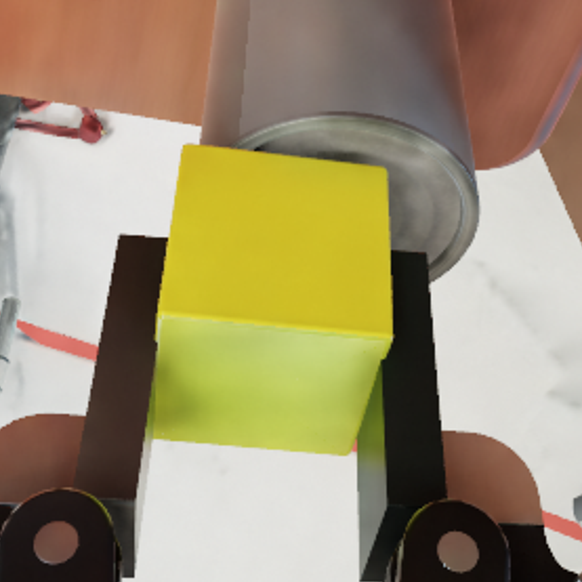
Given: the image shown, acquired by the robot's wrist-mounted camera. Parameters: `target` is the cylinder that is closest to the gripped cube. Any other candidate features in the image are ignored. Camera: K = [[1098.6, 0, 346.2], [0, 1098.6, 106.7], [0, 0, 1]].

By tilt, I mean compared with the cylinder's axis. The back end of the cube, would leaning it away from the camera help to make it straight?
No

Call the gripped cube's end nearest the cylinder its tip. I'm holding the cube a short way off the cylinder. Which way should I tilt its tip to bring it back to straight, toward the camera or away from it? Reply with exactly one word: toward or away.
away

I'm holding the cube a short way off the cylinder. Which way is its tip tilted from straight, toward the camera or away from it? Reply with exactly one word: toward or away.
toward

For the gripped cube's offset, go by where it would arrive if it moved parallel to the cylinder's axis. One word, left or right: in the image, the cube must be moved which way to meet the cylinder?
right

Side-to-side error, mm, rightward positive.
-9.4 mm

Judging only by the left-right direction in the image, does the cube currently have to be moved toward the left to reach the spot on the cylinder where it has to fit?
No

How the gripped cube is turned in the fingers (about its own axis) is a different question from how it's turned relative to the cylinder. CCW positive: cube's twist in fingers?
-2°
